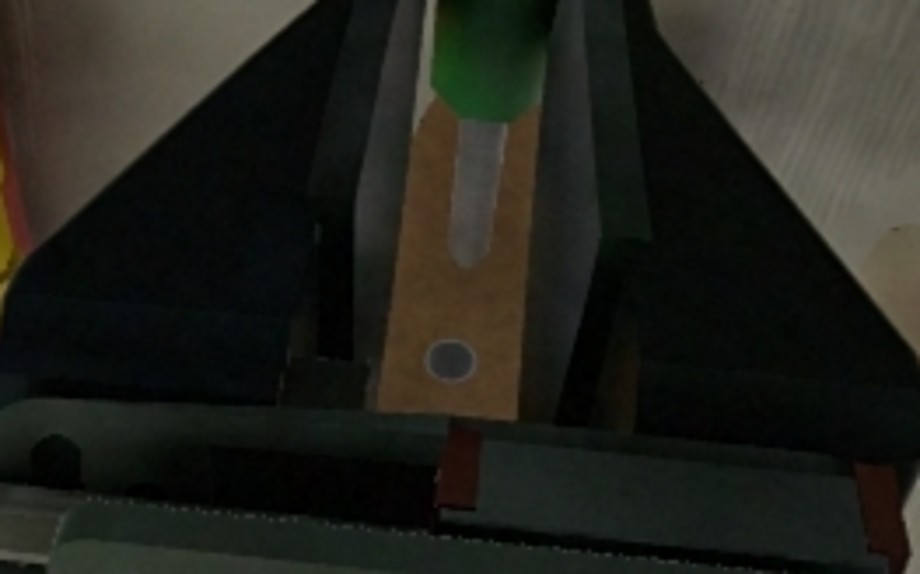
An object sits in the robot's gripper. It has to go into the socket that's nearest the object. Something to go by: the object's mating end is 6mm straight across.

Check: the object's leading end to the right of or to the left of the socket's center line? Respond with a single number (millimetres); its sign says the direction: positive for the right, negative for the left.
0
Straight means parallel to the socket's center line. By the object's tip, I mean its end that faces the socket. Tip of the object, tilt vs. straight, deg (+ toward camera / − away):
-10°
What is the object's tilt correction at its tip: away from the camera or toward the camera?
The tip needs 10° toward the camera.
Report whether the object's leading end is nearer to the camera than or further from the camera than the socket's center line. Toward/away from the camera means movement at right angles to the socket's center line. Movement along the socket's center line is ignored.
further
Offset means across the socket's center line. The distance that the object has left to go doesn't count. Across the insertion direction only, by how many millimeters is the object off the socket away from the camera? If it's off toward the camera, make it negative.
+7 mm
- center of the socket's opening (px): [450, 360]
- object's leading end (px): [466, 259]
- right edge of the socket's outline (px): [473, 363]
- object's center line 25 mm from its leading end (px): [477, 172]
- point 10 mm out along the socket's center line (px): [455, 322]
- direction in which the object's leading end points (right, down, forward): [-0.04, 0.48, 0.87]
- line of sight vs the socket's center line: 34 degrees
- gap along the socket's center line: 17 mm
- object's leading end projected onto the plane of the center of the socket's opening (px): [458, 325]
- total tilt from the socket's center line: 10 degrees
